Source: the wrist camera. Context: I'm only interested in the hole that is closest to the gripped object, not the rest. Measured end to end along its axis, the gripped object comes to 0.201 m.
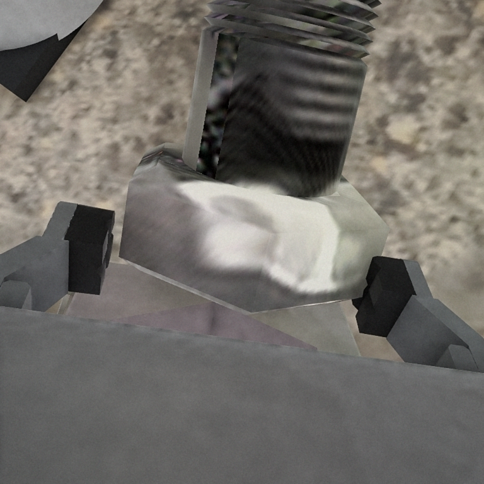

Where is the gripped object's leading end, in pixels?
(239,263)
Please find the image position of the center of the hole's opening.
(215,372)
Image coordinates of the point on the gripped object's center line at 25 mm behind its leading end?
(255,190)
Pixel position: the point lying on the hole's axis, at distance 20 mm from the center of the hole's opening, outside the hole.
(226,320)
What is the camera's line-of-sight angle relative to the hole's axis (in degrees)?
50.9
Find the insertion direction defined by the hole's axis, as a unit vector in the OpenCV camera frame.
[-0.19, 0.89, 0.42]
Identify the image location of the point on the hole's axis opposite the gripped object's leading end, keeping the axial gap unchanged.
(232,291)
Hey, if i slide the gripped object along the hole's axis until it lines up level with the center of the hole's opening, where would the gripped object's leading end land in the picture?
(223,338)
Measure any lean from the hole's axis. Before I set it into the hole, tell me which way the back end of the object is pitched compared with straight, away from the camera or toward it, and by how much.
Away from the camera by 3.9°
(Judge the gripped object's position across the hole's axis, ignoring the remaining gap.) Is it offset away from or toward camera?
Away
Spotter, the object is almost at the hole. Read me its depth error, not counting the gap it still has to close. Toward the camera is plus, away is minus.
-18.8 mm
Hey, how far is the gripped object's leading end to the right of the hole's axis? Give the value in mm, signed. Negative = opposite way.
0.4
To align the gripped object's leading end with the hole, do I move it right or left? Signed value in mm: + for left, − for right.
0.4
